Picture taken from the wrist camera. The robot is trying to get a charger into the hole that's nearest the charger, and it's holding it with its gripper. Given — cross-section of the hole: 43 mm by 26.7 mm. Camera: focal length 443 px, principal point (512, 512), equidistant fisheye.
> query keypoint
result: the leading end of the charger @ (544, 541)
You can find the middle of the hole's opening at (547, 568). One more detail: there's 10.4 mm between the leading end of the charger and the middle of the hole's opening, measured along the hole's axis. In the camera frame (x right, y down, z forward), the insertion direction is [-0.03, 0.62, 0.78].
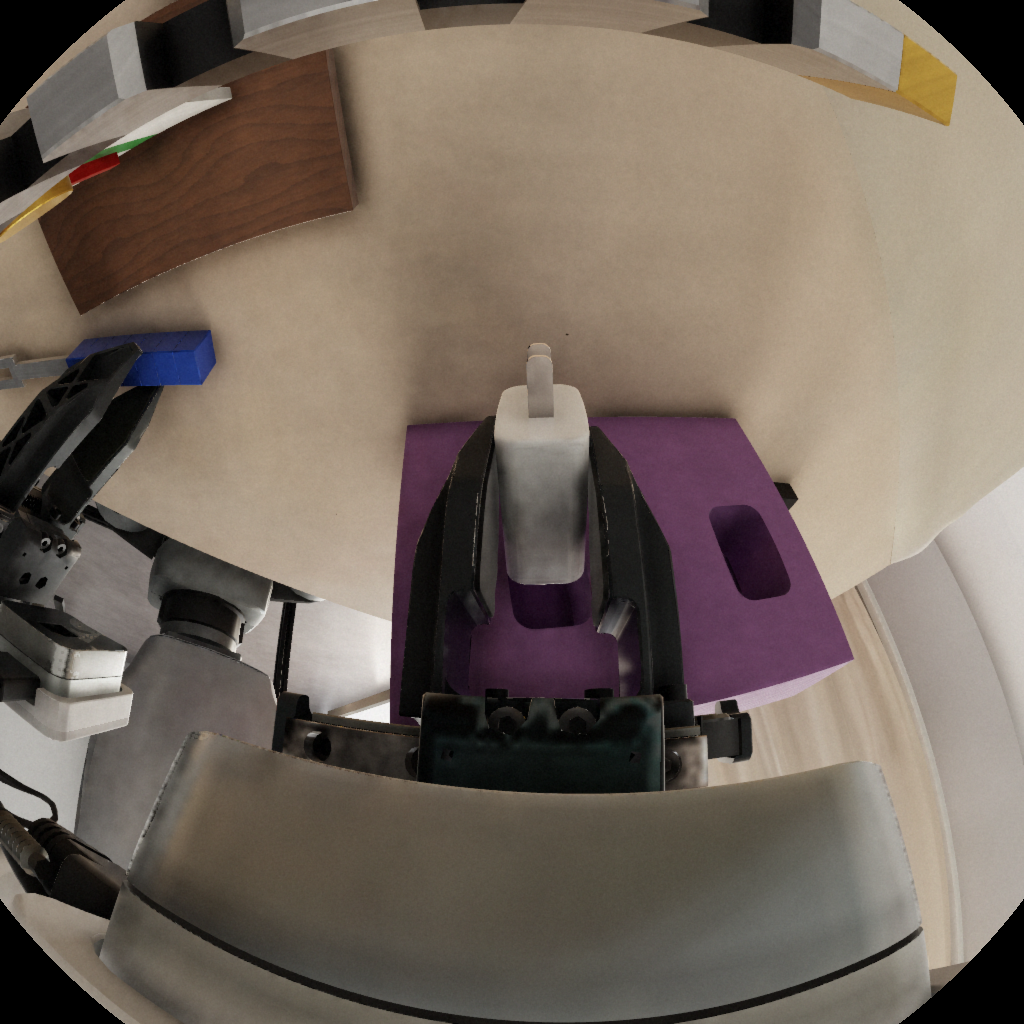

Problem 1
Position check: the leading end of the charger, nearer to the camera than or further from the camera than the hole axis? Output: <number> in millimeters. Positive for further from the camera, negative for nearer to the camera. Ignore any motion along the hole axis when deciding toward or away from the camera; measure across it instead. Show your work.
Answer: Leading end at (544, 541), hole at (547, 568)
Gap along the axis ≈ 10.4 mm
Pushed straight in, it lands at (542, 558)
Its miss has a component of 8.7 px further from the camera
Scale that way ≈ 2.53 px/mm
Offset = 8.7 / 2.53 = 3.4 mm
Final answer: 3.4
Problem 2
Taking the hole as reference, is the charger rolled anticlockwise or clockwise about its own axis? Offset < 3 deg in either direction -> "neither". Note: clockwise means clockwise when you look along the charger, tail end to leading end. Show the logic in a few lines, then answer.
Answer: Across its leading end, its midline runs from (508, 542) to (581, 540)
Matched to the hole, that would run from (508, 545) to (581, 537)
So it's rolled about 8° clockwise
Final answer: Clockwise
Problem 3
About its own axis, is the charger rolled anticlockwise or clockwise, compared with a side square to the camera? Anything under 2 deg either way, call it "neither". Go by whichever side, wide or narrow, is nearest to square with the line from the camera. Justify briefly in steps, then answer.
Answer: Across its leading end, its midline runs from (508, 542) to (581, 540)
Square to the camera, that would run from (508, 542) to (581, 540)
So it's rolled about 0°
Final answer: neither
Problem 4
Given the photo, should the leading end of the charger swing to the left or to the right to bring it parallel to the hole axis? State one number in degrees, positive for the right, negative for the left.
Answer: -8
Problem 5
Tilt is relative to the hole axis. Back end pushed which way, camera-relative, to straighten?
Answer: Toward the camera.
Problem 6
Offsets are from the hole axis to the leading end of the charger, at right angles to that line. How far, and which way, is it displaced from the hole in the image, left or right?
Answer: 2.2 mm left
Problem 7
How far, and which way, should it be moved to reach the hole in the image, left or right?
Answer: 2.2 mm right
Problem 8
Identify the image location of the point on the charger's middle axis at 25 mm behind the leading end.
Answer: (543, 472)
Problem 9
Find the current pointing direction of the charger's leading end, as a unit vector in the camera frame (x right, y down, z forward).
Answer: [0.06, 0.82, 0.57]
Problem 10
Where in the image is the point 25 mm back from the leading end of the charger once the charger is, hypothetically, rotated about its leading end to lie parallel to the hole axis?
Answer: (552, 489)
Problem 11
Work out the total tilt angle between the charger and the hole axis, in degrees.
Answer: 18 deg
